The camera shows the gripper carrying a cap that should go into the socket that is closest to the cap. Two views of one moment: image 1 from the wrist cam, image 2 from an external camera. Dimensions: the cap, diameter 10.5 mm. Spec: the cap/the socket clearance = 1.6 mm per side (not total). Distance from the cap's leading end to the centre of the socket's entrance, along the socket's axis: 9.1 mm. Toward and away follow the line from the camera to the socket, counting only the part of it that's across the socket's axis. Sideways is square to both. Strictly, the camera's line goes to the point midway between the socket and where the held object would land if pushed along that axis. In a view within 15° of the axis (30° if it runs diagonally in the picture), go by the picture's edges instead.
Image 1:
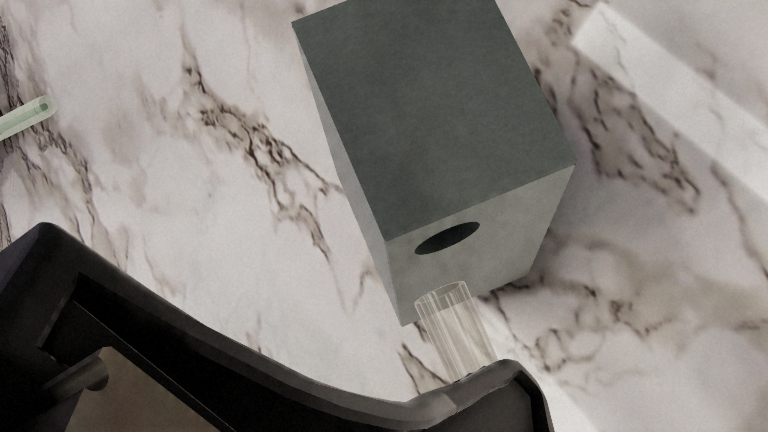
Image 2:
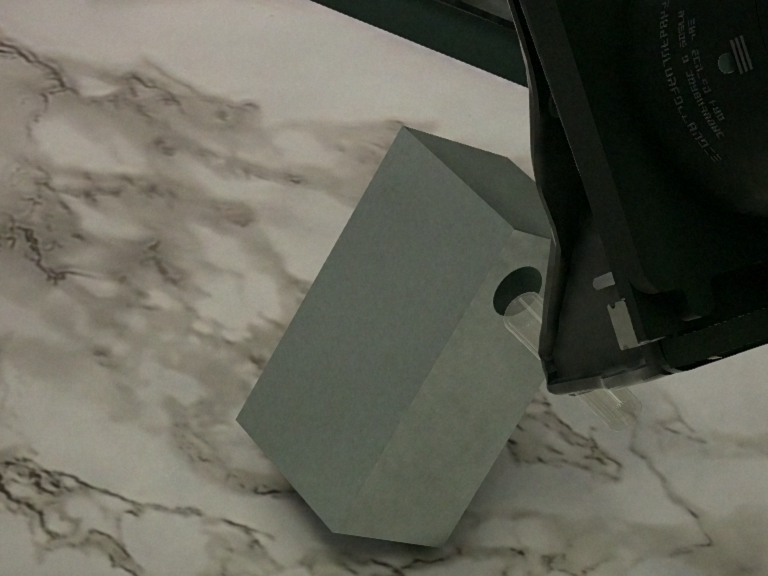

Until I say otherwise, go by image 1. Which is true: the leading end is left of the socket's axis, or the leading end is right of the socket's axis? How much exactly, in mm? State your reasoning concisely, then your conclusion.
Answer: Leading end at [439, 292], socket at [447, 238]
Gap along the axis ≈ 9.1 mm
Pushed straight in, it lands at [420, 250]
Its miss has a component of 29.0 px left
Scale that way ≈ 5.18 px/mm
Offset = 29.0 / 5.18 = 5.6 mm
=> 5.6 mm left
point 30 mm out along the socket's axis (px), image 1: [512, 383]
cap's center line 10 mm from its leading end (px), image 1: [460, 340]
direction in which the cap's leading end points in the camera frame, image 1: [-0.39, -0.88, 0.27]
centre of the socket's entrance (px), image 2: [517, 291]
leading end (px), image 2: [522, 310]
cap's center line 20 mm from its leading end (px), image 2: [572, 360]
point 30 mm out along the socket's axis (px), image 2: [592, 362]
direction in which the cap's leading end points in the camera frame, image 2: [-0.52, -0.55, 0.65]
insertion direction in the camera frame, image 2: [-0.53, -0.53, 0.66]
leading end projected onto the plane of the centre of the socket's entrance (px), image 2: [500, 289]
